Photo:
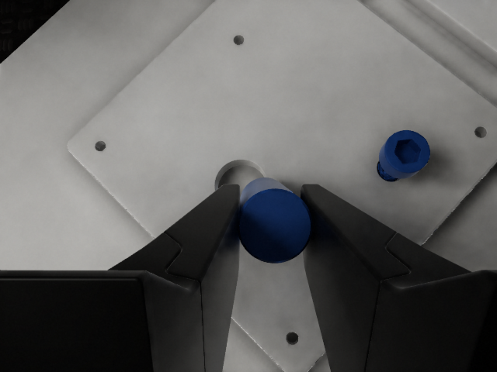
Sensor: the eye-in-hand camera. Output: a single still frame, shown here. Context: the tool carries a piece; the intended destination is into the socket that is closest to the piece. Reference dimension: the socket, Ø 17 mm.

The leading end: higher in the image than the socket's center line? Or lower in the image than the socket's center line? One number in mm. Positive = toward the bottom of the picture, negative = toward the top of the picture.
6.7

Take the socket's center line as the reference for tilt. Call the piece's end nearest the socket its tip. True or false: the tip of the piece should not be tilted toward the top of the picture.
True

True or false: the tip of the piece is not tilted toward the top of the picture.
False

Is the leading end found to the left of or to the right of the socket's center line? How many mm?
8.0 mm right

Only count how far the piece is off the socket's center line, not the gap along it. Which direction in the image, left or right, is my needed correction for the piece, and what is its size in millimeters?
Left, 8.0 mm

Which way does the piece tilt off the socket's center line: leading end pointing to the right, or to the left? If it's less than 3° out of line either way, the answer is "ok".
Left

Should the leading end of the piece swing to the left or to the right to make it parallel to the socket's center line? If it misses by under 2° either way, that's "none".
Right

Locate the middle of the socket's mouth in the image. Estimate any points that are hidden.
(240, 184)

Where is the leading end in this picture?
(264, 202)

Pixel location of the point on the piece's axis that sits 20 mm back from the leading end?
(267, 209)

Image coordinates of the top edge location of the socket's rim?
(240, 159)

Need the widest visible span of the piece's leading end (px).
50

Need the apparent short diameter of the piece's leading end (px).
49

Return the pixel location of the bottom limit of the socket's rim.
(240, 210)

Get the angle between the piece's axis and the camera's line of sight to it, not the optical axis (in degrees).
6

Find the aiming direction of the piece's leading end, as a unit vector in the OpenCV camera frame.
[-0.01, -0.07, 1.00]

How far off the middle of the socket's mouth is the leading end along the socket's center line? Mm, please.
Can't tell exactly when looking along the axis: about 0 to 15 mm. A side view would help.

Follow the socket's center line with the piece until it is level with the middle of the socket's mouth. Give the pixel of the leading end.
(265, 204)
